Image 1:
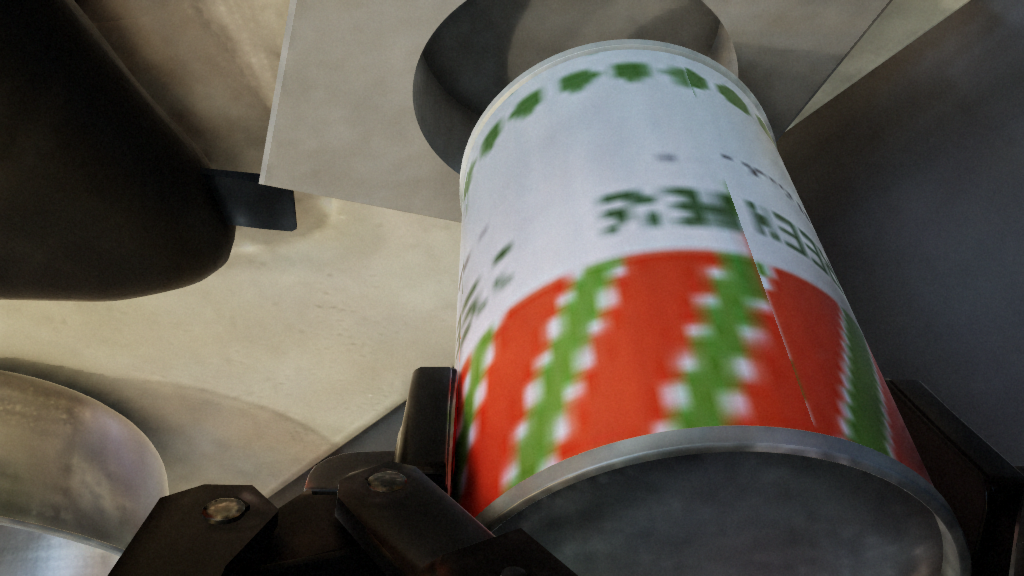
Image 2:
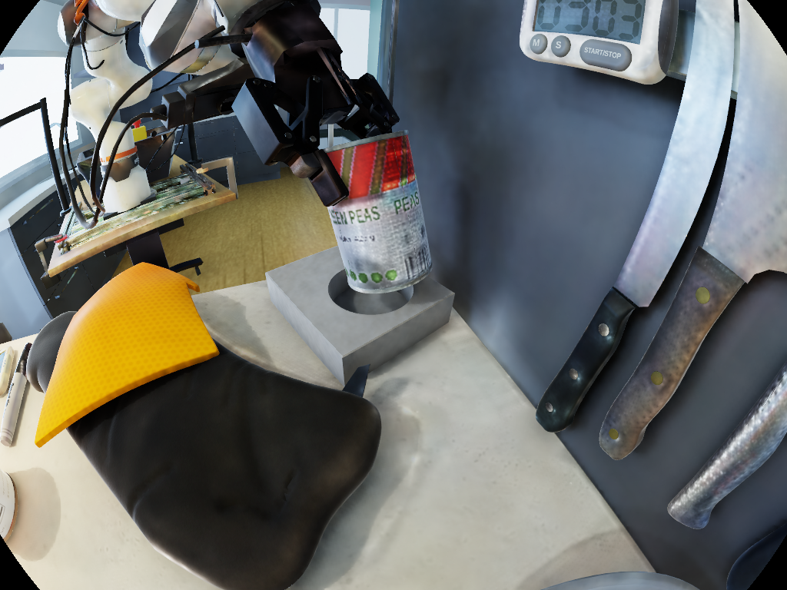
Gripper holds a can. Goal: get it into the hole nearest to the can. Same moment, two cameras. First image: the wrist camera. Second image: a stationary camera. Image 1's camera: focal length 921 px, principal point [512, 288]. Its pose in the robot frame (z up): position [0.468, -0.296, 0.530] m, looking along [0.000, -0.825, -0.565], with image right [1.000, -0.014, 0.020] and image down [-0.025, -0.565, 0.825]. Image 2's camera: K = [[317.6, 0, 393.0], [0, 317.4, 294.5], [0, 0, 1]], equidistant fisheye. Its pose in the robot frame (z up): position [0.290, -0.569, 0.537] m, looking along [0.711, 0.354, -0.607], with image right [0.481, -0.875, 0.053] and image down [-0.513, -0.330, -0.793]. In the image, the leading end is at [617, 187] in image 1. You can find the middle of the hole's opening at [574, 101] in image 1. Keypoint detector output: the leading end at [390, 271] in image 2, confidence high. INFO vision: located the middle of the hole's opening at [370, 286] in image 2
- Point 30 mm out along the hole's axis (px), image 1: [582, 199]
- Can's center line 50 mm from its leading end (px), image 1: [643, 326]
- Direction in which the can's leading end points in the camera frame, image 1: [-0.01, -0.63, 0.78]
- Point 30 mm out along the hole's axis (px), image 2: [371, 257]
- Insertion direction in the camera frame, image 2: [-0.05, 0.79, 0.61]
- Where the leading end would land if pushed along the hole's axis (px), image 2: [389, 285]
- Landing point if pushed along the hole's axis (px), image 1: [611, 139]

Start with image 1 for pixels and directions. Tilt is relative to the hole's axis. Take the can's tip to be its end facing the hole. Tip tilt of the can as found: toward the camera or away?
As found, the tip is tilted 17° away from the camera.

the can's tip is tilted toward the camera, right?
no

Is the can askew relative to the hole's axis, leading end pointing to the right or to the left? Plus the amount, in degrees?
Left, 2 degrees

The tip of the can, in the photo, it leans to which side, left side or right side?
left

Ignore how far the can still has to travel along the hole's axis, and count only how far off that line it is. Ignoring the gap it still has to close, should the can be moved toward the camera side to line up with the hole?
Yes
